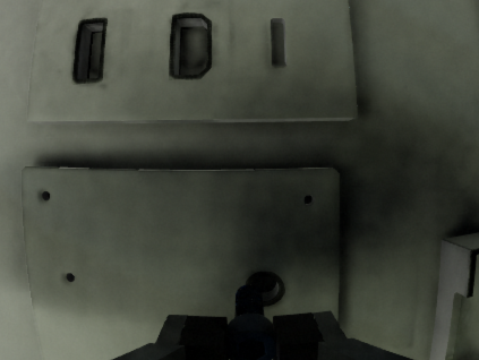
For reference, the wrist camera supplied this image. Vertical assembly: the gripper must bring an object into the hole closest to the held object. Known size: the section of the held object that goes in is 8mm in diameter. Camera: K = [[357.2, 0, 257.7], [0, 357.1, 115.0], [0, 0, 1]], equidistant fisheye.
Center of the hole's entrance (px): (264, 289)
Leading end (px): (248, 294)
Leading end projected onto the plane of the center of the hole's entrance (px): (248, 288)
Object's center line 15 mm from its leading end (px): (249, 321)
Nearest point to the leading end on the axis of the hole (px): (265, 295)
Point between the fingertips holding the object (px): (250, 336)

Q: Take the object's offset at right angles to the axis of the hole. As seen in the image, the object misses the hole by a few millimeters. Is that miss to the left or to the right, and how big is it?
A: To the left, 5.1 mm

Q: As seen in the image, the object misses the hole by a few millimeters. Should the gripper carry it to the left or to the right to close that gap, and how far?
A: To the right, 5.1 mm
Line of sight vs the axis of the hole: 21°
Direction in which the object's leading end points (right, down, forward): [-0.04, -0.02, 1.00]
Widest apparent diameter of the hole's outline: 29 px
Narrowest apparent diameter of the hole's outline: 26 px

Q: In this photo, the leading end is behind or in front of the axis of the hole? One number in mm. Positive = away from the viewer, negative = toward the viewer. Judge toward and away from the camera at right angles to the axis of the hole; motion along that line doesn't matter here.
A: -0.6

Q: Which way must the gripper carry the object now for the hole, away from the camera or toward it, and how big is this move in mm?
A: Away from the camera, 0.6 mm.
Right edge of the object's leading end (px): (262, 293)

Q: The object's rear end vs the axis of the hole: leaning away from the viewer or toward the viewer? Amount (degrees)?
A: Away, 9°
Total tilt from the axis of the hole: 9°
